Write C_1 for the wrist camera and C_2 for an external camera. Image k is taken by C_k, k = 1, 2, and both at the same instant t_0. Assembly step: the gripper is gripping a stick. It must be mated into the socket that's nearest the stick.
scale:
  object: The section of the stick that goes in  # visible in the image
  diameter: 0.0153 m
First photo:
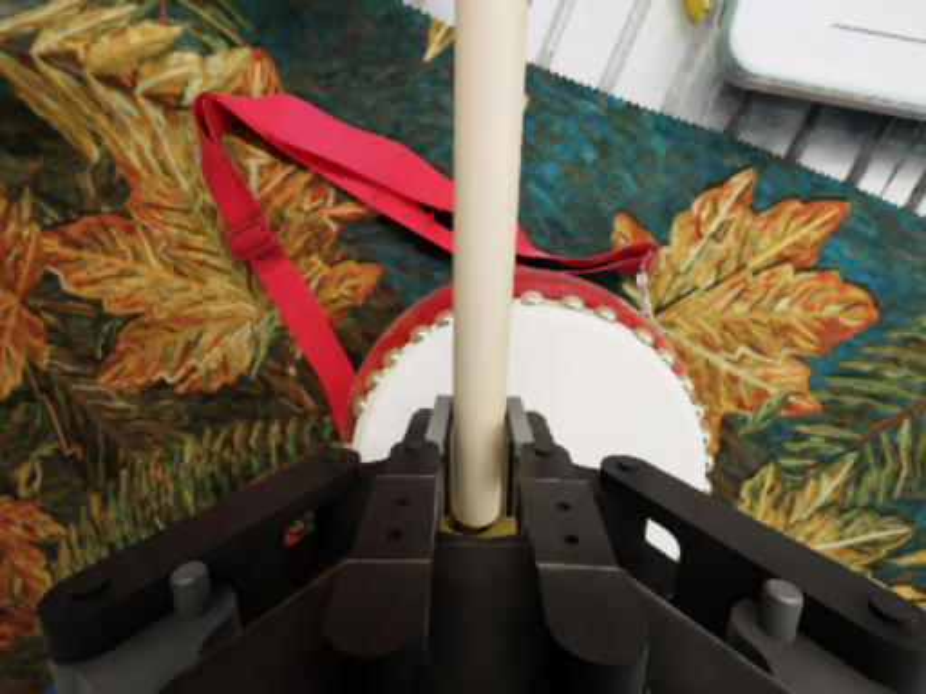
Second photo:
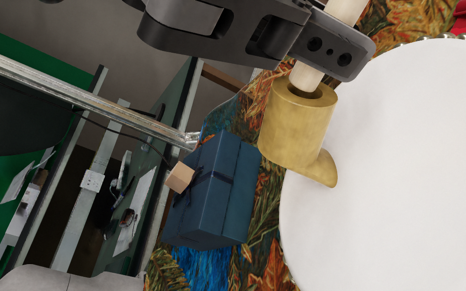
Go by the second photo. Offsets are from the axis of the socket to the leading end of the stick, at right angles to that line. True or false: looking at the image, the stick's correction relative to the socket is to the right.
True
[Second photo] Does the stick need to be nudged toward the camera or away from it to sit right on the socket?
Away from it
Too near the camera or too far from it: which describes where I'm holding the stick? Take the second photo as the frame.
Too near the camera.
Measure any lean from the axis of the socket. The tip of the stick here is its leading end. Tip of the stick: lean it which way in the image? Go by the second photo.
Right
